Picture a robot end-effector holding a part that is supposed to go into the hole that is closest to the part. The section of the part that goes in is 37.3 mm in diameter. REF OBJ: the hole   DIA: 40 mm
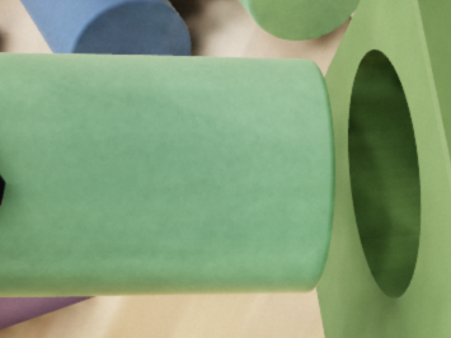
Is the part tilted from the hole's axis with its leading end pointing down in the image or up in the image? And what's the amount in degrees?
down, 6°

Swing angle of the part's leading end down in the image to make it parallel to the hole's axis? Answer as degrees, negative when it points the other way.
-6

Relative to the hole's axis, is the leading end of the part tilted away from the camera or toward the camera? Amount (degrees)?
toward, 1°

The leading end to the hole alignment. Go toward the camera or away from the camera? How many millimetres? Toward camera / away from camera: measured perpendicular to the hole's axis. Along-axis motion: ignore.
toward, 0.1 mm
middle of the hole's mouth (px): (382, 174)
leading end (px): (311, 176)
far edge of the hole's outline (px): (349, 177)
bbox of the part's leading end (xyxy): [288, 59, 337, 292]
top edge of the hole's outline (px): (371, 50)
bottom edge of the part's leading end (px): (311, 293)
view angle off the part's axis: 78°
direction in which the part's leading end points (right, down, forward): [0.97, -0.01, 0.25]
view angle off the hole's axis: 74°
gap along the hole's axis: 11.7 mm
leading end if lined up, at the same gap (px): (312, 181)
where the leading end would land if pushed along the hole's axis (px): (381, 170)
